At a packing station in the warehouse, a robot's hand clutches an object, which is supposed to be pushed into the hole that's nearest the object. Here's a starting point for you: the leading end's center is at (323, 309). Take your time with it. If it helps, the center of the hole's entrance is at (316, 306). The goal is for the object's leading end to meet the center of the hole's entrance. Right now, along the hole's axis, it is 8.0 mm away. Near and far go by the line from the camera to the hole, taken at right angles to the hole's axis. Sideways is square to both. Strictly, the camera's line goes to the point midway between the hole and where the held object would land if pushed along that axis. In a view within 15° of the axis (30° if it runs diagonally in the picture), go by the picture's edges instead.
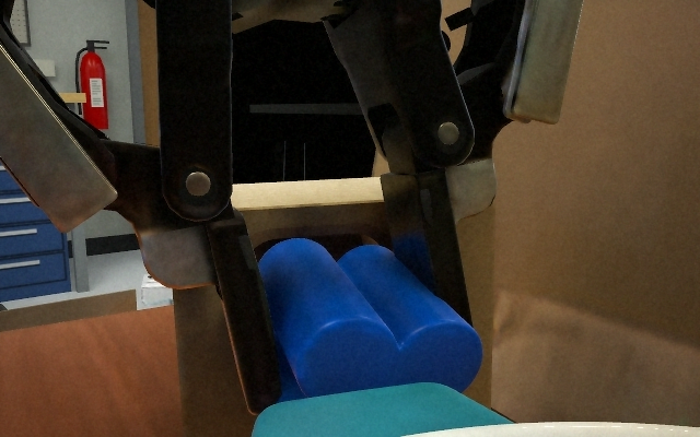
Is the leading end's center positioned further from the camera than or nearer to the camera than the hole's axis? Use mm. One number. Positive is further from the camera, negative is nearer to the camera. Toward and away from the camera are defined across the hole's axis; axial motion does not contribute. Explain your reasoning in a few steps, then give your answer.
Leading end at (323, 309), hole at (316, 306)
Gap along the axis ≈ 8.0 mm
Pushed straight in, it lands at (317, 299)
Its miss has a component of 5.2 px nearer to the camera
Scale that way ≈ 3.75 px/mm
Offset = 5.2 / 3.75 = 1.4 mm
Answer: -1.4
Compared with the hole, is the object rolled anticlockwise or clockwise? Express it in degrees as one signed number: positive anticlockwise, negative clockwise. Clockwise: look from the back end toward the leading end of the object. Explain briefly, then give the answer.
Across its leading end, its midline runs from (248, 306) to (392, 312)
Matched to the hole, that would run from (247, 319) to (394, 300)
So it's rolled about 11° clockwise
Answer: -11
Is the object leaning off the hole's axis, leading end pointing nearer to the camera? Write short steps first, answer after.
If it were straight, the object would be seen about 22° from end-on
It's seen about 31° from end-on
Its back end leans 31 - 22 = 9° further from the camera, so its leading end points nearer to the camera
Answer: yes
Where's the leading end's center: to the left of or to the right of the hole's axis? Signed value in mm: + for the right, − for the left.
1.0
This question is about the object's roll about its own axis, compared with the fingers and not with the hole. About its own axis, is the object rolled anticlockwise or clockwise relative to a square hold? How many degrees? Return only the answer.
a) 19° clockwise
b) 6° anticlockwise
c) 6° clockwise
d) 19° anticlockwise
a
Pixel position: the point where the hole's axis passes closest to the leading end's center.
(322, 316)
